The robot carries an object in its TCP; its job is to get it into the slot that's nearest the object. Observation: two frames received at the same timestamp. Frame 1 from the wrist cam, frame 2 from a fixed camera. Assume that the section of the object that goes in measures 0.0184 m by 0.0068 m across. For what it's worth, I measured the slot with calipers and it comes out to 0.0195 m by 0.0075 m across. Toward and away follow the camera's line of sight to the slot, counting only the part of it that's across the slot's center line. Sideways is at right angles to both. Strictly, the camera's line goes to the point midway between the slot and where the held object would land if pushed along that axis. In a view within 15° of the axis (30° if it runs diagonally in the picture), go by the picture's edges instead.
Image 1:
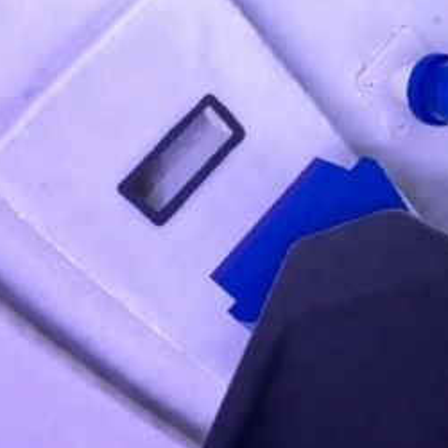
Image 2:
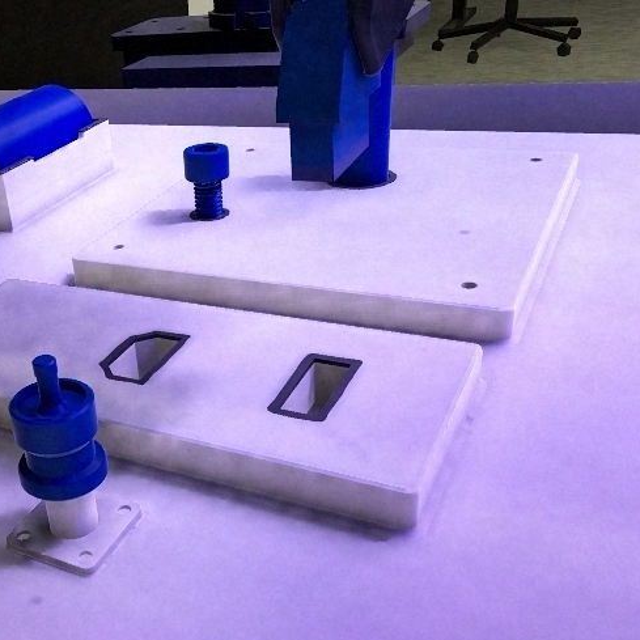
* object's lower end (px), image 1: (280, 233)
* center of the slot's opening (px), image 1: (184, 159)
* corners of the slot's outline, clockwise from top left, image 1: (209, 103), (236, 134), (159, 215), (129, 186)
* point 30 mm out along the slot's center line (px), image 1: (259, 204)
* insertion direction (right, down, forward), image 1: [-0.52, -0.17, 0.84]
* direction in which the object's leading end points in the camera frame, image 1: [-0.53, -0.18, 0.83]
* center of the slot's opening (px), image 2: (315, 385)
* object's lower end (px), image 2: (331, 162)
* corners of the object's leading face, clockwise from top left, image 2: (291, 180), (329, 145), (369, 145), (333, 182)
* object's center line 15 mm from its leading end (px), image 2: (330, 66)
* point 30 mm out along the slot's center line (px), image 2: (315, 234)
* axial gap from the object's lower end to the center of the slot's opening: 41.7 mm
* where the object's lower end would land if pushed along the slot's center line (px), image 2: (329, 381)
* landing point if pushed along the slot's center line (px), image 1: (167, 161)
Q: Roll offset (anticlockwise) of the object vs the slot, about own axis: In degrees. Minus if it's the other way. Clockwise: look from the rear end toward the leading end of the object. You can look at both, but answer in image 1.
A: 1
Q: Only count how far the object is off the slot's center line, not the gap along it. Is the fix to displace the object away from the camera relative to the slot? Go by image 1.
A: Yes
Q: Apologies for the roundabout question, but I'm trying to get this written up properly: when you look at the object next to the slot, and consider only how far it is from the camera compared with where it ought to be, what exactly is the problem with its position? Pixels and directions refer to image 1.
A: It's too close to the camera
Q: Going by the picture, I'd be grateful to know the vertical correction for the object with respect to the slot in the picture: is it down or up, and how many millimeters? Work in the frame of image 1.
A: Up, 1.7 mm
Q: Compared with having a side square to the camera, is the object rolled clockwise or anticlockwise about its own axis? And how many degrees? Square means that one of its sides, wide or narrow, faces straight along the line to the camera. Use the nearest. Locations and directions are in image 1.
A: 12° clockwise
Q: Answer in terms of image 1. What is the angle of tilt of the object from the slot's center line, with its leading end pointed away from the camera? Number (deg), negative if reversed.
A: -1
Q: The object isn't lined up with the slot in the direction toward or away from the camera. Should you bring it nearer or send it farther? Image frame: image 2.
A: Nearer
